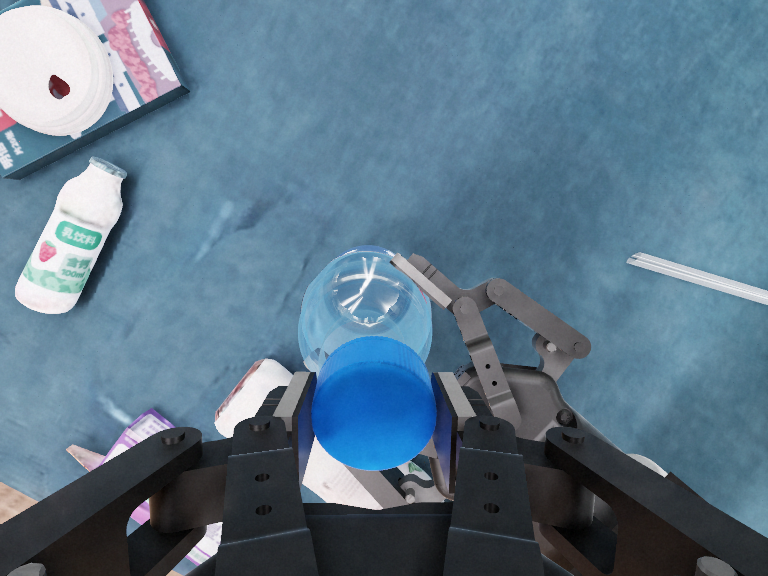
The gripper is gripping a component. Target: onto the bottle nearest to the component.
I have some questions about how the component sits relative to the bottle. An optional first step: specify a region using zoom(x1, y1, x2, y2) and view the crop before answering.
zoom(210, 250, 450, 490)
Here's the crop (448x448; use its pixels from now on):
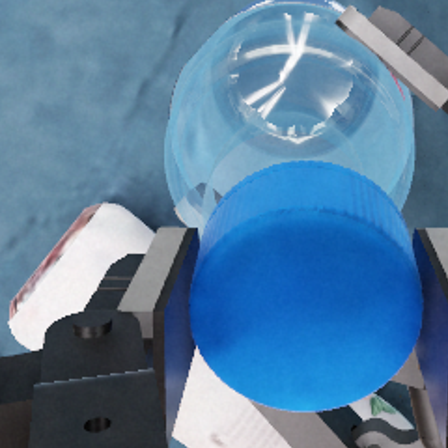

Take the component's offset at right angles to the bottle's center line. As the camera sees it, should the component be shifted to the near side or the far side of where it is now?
the near side

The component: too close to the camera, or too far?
Too far

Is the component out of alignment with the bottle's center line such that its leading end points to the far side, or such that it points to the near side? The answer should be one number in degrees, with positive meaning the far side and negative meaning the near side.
-8

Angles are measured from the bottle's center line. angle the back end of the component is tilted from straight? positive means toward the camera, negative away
-8°

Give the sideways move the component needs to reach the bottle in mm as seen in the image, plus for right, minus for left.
-4 mm

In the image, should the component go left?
Yes
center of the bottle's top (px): (286, 213)
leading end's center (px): (306, 257)
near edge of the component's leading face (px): (307, 159)
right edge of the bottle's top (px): (371, 213)
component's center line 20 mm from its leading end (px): (306, 317)
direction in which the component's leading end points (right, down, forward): [-0.02, -0.29, 0.96]
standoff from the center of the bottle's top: 7 mm
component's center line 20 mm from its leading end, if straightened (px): (307, 302)
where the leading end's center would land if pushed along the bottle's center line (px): (305, 244)
